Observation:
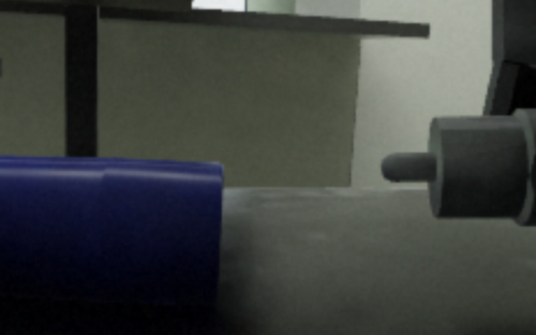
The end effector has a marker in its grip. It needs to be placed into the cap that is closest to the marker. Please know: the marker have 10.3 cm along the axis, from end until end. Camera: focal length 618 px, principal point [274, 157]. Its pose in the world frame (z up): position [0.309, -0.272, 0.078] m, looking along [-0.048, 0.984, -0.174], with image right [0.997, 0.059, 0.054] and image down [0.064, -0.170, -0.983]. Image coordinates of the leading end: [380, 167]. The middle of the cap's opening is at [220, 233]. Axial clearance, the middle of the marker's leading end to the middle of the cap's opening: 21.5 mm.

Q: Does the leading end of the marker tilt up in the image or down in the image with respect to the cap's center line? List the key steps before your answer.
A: Leading end at [380, 167]
10 mm back along its center line: [454, 167]
If it were straight, that would be at [450, 171]
The difference has a component of 3.1 px up in the image
At about 7.23 px/mm, that's 3.1 / 7.23 = 0.4 mm
Its rear end leans asin(0.4 / 10) = 2° that way, so its leading end points down in the image
=> down

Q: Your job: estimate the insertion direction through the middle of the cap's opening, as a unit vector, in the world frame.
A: [-0.99, -0.13, 0.01]

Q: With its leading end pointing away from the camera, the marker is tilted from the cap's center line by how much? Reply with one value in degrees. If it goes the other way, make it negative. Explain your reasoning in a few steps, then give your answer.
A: Leading end at [380, 167]
10 mm back along its center line: [454, 167]
If it were straight, that would be at [450, 171]
The difference has a component of 5.2 px toward the camera
At about 2.73 px/mm, that's 5.2 / 2.73 = 1.9 mm
Its rear end leans asin(1.9 / 10) = 11° that way, so its leading end points away from the camera
=> 11

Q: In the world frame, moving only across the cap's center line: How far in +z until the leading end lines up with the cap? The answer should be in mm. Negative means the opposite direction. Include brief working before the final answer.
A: Move down in the image ≈ 9.6 mm, along [0.02, -0.24, -0.97]
Move away from the camera ≈ -4.0 mm, along [-0.13, 0.96, -0.24]
z: 9.6 × -0.97 + -4.0 × -0.24 = -8.4 mm
=> -8.4

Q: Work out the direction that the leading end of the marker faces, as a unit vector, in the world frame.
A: [-1.00, 0.04, -0.08]

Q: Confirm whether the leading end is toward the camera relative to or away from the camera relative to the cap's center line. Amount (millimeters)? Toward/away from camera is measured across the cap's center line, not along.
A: Can't tell exactly from this view: probably between 12.0 mm toward and 9.0 mm away. I'd look again from closer, or from another side.

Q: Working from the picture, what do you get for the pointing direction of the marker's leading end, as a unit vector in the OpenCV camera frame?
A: [-0.99, 0.01, 0.10]

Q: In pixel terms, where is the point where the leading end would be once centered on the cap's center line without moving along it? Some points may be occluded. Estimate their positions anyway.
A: [385, 239]

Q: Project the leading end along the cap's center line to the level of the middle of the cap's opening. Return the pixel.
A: [224, 160]
